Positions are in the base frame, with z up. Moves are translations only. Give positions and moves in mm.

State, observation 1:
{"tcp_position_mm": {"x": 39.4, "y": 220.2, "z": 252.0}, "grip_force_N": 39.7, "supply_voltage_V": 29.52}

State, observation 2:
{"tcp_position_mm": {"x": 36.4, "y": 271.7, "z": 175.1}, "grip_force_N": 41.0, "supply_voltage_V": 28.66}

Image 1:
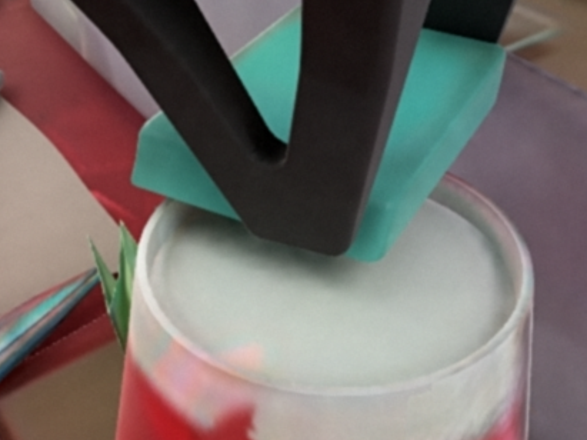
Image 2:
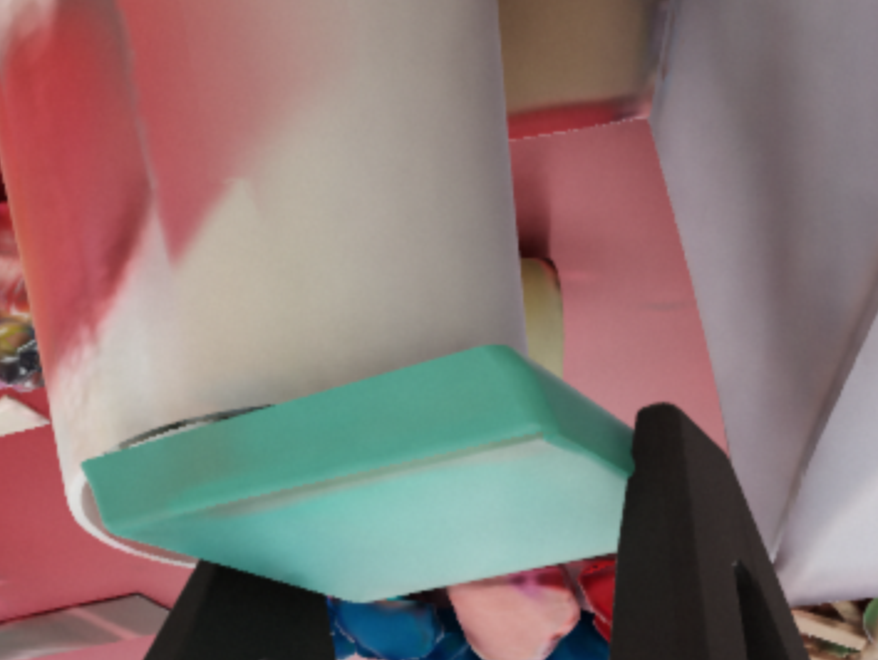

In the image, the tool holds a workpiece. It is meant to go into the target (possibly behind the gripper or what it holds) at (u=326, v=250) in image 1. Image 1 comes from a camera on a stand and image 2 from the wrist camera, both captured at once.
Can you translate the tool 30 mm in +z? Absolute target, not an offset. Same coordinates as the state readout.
{"x": 36.4, "y": 271.7, "z": 205.1}
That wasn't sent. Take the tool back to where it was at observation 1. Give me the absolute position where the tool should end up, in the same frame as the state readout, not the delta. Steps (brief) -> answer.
Now at {"x": 36.4, "y": 271.7, "z": 175.1}
Move by {"x": 3.0, "y": -51.5, "z": 76.9}
x: 36.4 + 3.0 = 39.4
y: 271.7 - 51.5 = 220.2
z: 175.1 + 76.9 = 252.0
=> {"x": 39.4, "y": 220.2, "z": 252.0}
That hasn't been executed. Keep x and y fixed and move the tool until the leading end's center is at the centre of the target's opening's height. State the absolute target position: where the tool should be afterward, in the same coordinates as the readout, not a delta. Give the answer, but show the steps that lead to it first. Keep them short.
Now at {"x": 36.4, "y": 271.7, "z": 175.1}
Move by {"x": 0.0, "y": 0.0, "z": -3.7}
x: 36.4 + 0.0 = 36.4
y: 271.7 + 0.0 = 271.7
z: 175.1 - 3.7 = 171.4
=> {"x": 36.4, "y": 271.7, "z": 171.4}
